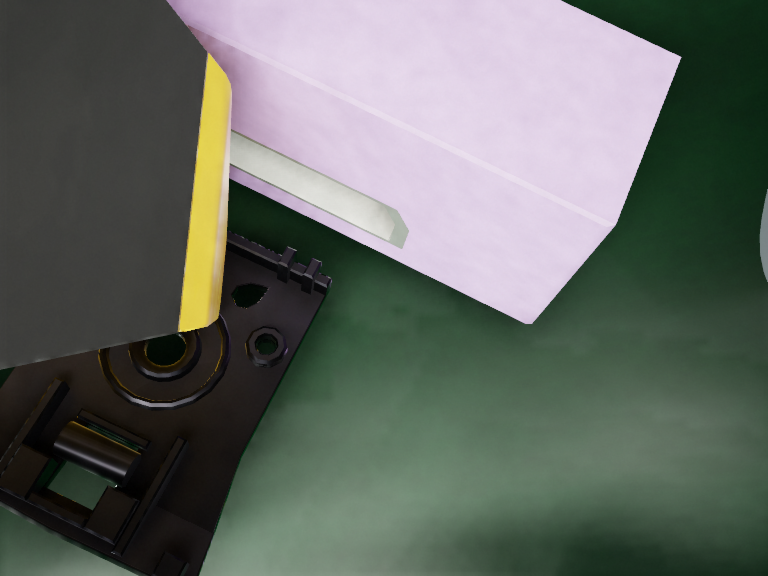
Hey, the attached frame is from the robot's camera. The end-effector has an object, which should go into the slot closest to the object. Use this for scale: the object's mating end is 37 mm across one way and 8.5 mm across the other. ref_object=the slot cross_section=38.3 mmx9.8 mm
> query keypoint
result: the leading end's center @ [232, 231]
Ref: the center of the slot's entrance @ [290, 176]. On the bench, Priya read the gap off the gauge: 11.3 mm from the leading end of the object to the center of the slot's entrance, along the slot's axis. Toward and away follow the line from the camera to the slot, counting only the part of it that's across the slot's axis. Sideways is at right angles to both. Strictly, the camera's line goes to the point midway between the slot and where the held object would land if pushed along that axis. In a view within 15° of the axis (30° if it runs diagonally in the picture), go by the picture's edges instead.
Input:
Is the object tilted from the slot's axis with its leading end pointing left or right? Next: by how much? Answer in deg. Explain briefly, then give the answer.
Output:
Leading end at [232, 231]
50 mm back along its center line: [61, 510]
If it were straight, that would be at [54, 507]
The difference has a component of 7.6 px right
At about 7.28 px/mm, that's 7.6 / 7.28 = 1.0 mm
Its rear end leans asin(1.0 / 50) = 1° that way, so its leading end points left
=> Left, 1°

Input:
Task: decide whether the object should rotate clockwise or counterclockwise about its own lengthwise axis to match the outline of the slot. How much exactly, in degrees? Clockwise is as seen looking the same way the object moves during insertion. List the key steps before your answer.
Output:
Across its leading end, its midline runs from [133, 185] to [333, 278]
Matched to the slot, that would run from [132, 184] to [332, 279]
So it's rolled about 1° counterclockwise
=> Clockwise, 1°

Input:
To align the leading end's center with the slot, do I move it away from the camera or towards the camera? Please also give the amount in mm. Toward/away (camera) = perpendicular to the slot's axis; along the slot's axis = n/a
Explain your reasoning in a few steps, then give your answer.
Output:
Leading end at [232, 231], slot at [290, 176]
Gap along the axis ≈ 11.3 mm
Pushed straight in, it lands at [264, 181]
Its miss has a component of 17.3 px away from the camera
Scale that way ≈ 2.8 px/mm
Offset = 17.3 / 2.8 = 6.2 mm
=> Towards, 6.2 mm

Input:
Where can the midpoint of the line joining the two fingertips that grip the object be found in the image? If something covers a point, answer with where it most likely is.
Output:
[206, 284]

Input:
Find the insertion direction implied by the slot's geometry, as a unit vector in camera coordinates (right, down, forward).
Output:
[0.42, -0.80, 0.43]
